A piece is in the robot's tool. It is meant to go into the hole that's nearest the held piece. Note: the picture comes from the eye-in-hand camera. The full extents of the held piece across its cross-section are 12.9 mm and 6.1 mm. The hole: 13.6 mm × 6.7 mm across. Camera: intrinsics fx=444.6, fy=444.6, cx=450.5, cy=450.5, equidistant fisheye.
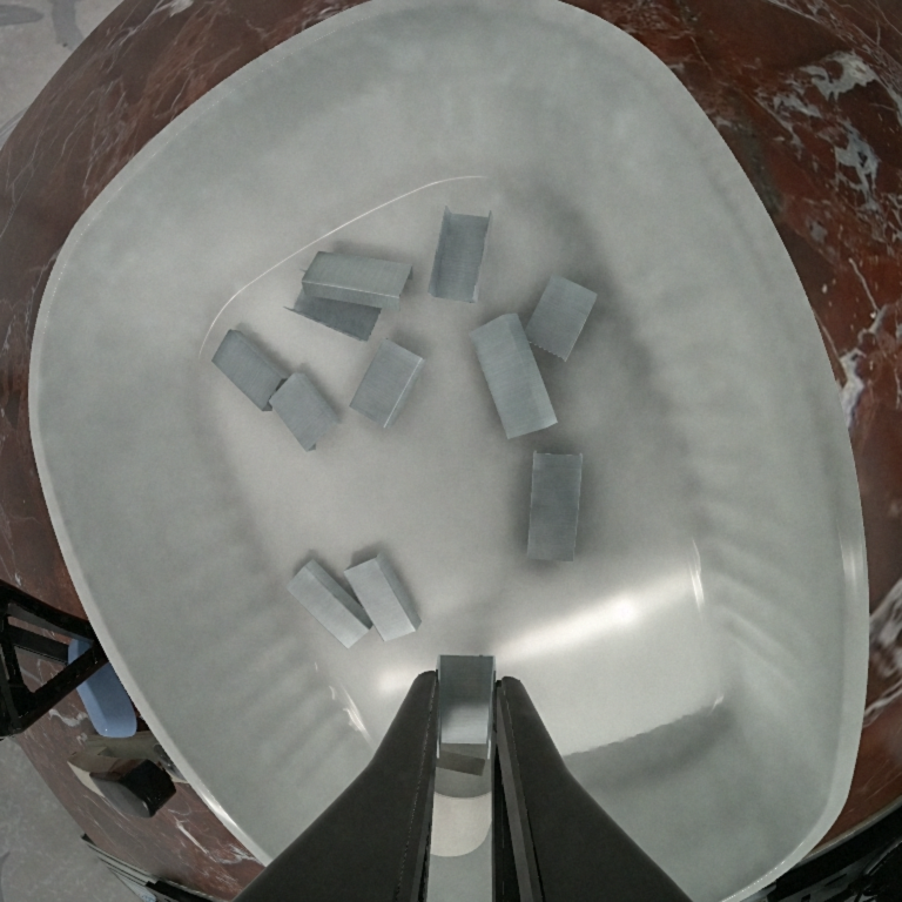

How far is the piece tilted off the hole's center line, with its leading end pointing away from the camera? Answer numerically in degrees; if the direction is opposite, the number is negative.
1.2
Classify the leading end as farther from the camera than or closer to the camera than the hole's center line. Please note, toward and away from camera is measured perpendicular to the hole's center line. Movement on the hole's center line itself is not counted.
closer
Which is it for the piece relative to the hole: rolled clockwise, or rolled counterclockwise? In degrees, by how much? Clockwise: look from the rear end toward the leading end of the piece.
counterclockwise, 8.8°
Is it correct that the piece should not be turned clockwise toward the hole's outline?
No
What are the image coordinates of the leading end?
[463, 750]
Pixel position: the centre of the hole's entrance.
[459, 762]
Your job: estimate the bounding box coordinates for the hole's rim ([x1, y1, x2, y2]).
[431, 749, 485, 776]
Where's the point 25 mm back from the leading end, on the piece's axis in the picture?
[465, 677]
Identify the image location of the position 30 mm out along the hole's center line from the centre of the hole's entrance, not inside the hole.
[475, 680]
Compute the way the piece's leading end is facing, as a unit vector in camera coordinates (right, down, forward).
[-0.01, 0.99, 0.15]
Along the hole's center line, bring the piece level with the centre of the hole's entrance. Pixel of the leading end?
[459, 768]
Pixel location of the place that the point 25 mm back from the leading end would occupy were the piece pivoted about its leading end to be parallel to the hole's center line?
[477, 677]
